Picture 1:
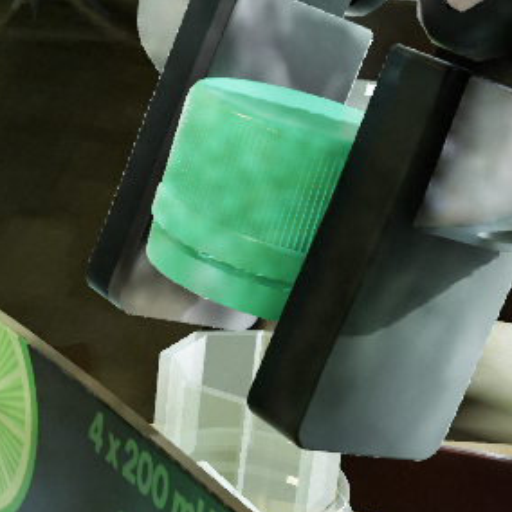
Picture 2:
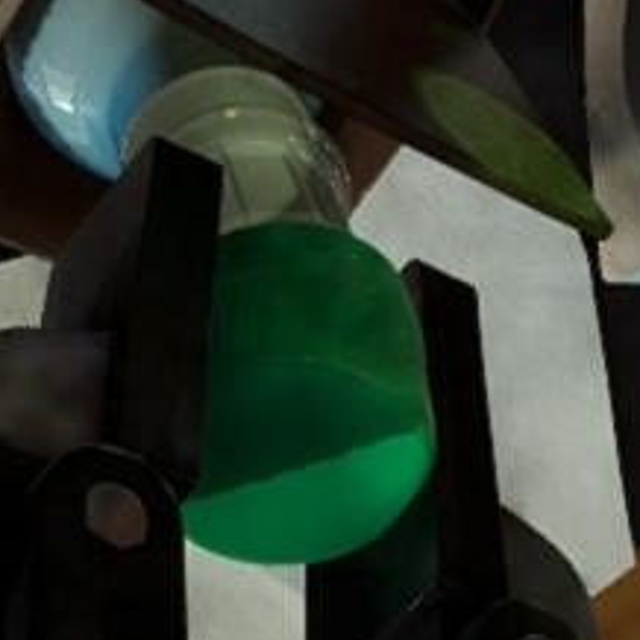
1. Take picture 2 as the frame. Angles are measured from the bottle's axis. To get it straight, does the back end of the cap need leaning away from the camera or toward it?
Toward the camera
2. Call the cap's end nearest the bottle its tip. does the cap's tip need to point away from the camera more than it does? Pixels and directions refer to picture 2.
yes
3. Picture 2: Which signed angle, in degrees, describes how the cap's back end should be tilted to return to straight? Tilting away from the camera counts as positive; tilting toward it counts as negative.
-4°
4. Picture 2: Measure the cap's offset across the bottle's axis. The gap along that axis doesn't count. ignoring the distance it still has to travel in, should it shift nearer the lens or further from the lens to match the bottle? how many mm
further from the lens, 4.1 mm
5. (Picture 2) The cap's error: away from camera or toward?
Toward the camera.
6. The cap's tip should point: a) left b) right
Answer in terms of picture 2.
a
